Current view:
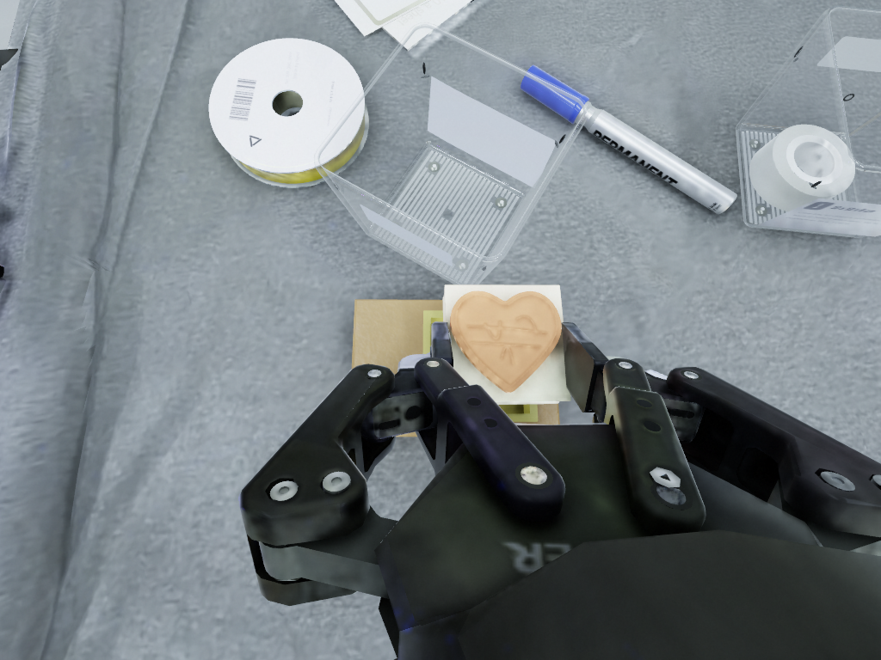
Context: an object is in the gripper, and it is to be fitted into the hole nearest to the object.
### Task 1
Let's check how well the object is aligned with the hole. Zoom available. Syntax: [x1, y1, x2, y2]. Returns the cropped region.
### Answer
[410, 230, 650, 470]
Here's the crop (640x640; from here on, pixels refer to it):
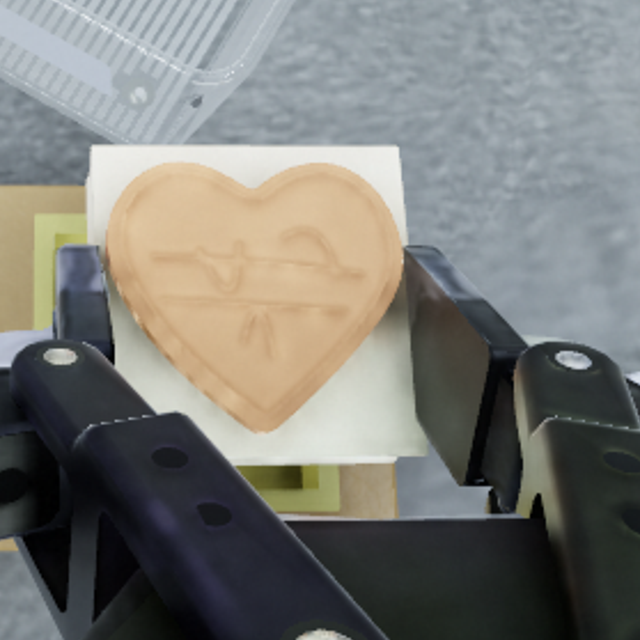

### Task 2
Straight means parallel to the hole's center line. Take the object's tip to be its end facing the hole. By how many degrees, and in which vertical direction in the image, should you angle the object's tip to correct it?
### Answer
2° up

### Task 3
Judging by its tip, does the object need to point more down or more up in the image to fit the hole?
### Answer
up

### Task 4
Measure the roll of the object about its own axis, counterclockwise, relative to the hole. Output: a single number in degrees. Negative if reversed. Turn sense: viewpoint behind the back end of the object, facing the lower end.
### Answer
1

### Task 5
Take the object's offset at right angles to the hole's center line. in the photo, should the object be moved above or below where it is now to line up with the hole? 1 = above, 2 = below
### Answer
2

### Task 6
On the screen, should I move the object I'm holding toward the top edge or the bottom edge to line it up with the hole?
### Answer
bottom

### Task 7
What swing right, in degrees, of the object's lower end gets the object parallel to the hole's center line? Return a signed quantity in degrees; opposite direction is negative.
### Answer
1
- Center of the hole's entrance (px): [183, 358]
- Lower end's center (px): [234, 317]
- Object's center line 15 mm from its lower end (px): [251, 298]
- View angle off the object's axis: 16°

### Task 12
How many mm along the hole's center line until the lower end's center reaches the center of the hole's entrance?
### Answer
Can't tell exactly from nearly end-on: roughly 10 to 32 mm. A look from the side would settle it.
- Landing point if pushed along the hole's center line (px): [211, 341]
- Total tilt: 2°
